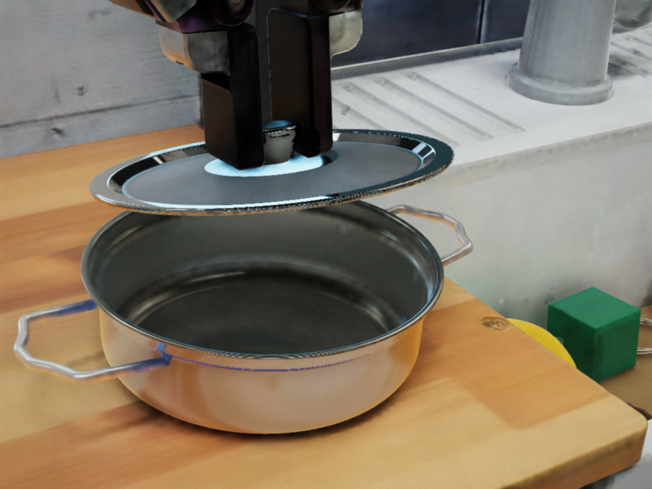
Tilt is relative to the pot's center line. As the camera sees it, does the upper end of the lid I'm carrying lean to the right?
No
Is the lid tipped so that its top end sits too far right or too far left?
left
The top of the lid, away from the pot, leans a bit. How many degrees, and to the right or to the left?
7.4° to the left
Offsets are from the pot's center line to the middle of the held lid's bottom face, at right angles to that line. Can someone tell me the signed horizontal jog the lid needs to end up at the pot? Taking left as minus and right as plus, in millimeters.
-1.5 mm
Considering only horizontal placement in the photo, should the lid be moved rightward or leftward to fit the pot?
It should be moved leftward.
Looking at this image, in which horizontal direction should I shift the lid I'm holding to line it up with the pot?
To the left.
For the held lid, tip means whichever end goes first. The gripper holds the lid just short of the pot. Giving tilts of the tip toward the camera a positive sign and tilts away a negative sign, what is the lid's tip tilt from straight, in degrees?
+12.3°
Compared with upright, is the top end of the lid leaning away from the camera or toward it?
away
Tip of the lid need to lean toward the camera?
No
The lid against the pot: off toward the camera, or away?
away
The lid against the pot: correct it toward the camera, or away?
toward the camera
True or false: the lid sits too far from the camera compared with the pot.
True
